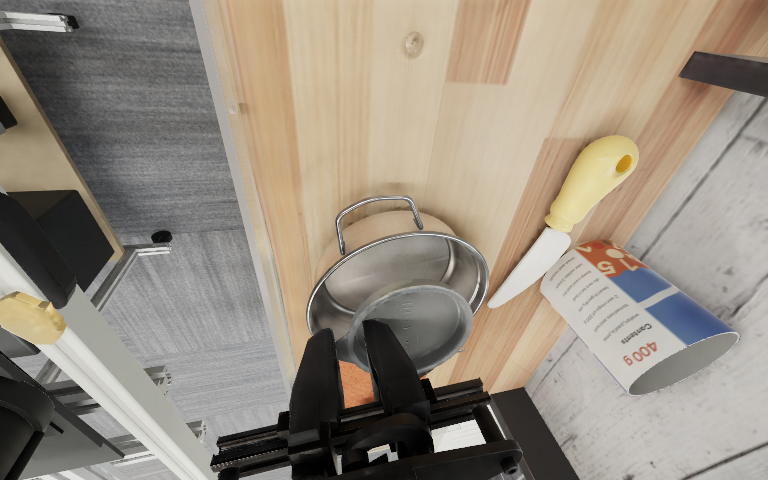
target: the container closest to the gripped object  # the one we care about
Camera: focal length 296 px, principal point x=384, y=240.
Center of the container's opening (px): x=402, y=308
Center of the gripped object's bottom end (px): x=407, y=324
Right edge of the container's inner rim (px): x=486, y=278
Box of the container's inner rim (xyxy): [311, 237, 486, 360]
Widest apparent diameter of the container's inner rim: 181 px
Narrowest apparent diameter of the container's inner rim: 113 px
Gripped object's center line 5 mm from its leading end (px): x=410, y=331
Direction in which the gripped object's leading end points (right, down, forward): [-0.20, -0.52, 0.83]
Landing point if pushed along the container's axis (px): x=404, y=315
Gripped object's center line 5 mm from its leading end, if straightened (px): x=410, y=332
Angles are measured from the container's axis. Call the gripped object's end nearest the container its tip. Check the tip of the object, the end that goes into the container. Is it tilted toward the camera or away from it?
Away from it
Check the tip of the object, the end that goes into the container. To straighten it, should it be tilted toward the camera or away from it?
Toward the camera
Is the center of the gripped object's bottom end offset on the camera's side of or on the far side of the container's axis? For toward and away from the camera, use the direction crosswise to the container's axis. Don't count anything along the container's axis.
Far side
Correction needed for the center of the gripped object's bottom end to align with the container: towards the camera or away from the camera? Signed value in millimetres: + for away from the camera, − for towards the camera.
-5.5
